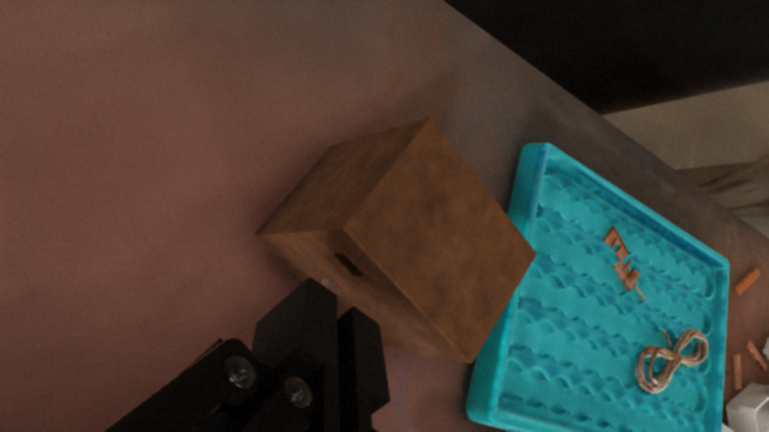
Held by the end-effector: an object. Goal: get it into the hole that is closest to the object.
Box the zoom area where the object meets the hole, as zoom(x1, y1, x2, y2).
zoom(260, 200, 390, 330)
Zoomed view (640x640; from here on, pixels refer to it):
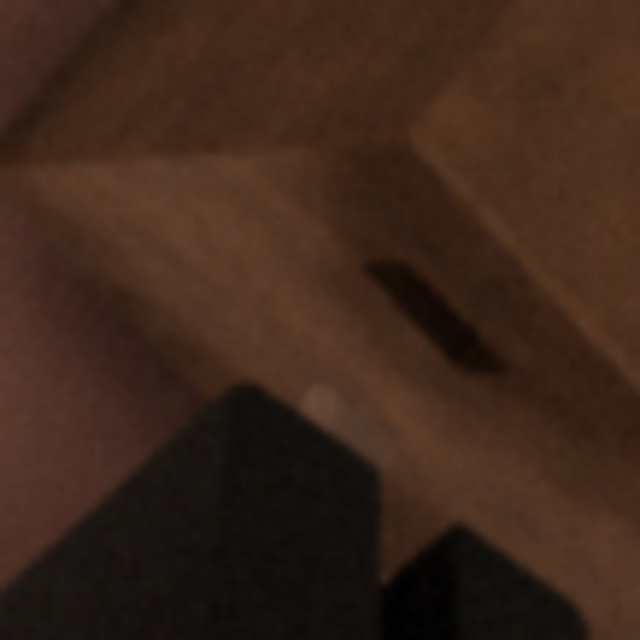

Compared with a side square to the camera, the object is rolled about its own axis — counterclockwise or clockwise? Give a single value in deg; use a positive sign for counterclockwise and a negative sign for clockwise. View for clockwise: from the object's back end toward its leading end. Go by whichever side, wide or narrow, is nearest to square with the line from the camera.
-17.2

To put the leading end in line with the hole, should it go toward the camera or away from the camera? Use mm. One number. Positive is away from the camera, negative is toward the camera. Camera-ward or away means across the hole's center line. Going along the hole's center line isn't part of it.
3

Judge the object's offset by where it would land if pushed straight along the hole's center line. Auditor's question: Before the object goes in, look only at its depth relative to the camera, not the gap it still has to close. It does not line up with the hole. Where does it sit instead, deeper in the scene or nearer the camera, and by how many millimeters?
Nearer the camera, 3 mm

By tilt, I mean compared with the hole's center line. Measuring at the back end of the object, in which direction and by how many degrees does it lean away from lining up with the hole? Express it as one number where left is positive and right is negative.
-7.6°

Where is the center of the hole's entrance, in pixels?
(434, 318)

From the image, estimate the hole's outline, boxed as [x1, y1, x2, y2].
[355, 262, 514, 374]

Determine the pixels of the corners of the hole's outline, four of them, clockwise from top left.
(355, 262), (408, 262), (514, 374), (459, 371)

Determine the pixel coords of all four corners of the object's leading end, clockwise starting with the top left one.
(311, 384), (325, 380), (405, 436), (391, 439)

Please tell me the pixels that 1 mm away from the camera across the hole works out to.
7.8

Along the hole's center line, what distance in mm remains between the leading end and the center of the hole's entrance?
6 mm

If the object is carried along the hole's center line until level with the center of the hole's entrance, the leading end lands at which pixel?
(445, 295)

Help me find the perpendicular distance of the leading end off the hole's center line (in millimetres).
3 mm
